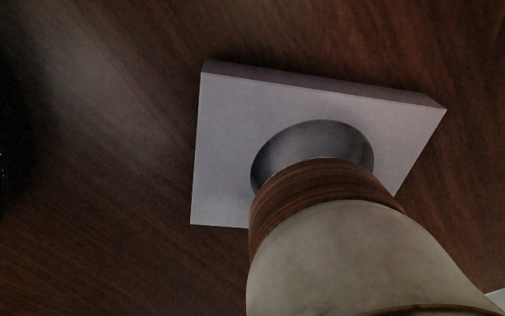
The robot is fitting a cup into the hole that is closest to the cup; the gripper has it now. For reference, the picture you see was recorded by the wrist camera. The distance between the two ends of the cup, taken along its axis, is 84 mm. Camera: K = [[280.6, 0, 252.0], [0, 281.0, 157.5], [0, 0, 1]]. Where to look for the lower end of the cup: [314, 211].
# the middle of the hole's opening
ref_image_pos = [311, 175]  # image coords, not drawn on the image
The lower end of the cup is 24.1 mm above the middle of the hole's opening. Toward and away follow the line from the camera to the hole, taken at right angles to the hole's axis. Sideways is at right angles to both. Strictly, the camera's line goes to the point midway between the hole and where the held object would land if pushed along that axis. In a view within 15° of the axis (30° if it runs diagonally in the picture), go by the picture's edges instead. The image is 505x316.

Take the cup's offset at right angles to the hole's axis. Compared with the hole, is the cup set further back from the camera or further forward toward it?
Further back

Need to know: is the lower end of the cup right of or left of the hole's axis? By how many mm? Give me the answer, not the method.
5.2 mm left

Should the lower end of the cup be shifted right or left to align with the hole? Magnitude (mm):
5.2 mm right

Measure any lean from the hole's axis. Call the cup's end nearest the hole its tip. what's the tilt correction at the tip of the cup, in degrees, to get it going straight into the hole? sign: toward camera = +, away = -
+8°

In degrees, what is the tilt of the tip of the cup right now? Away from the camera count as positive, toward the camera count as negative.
+8°
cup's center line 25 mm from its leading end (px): [327, 246]
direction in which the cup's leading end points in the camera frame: [-0.04, -0.45, 0.89]
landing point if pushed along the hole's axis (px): [304, 181]
